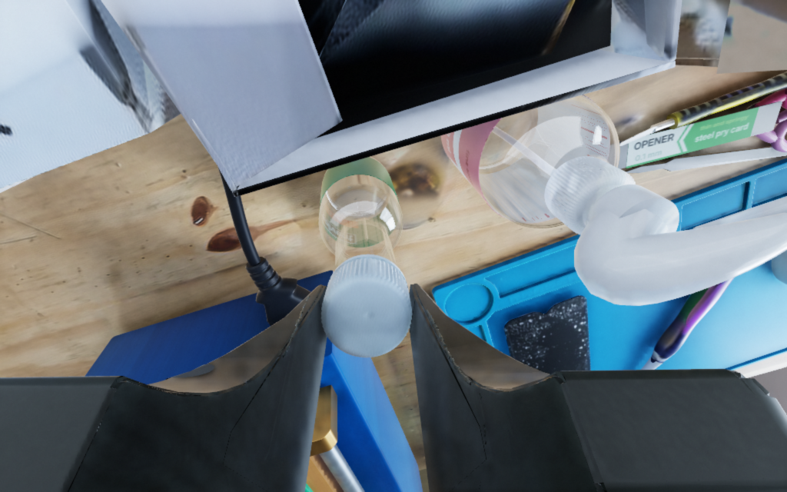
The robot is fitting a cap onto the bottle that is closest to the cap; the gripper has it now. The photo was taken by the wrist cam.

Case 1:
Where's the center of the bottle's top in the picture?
(365, 265)
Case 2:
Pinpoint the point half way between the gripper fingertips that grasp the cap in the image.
(367, 281)
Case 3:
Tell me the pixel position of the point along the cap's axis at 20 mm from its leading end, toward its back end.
(366, 314)
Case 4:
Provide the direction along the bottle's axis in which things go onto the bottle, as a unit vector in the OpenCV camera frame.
[-0.13, -0.50, 0.86]
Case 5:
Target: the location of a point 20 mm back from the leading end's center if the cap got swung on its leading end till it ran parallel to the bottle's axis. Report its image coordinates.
(372, 326)
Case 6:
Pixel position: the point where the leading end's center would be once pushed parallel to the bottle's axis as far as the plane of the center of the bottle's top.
(364, 267)
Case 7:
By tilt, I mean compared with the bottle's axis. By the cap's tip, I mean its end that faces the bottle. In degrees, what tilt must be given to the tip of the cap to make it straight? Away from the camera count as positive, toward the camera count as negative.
-15°
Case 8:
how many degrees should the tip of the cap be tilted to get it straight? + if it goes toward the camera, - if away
+15°
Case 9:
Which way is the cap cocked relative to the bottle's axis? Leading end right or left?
right
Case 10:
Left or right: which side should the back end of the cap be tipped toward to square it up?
Right
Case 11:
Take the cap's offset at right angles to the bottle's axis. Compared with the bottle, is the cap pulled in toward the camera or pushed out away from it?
Pushed out
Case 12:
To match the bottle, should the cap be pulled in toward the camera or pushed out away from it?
Pulled in
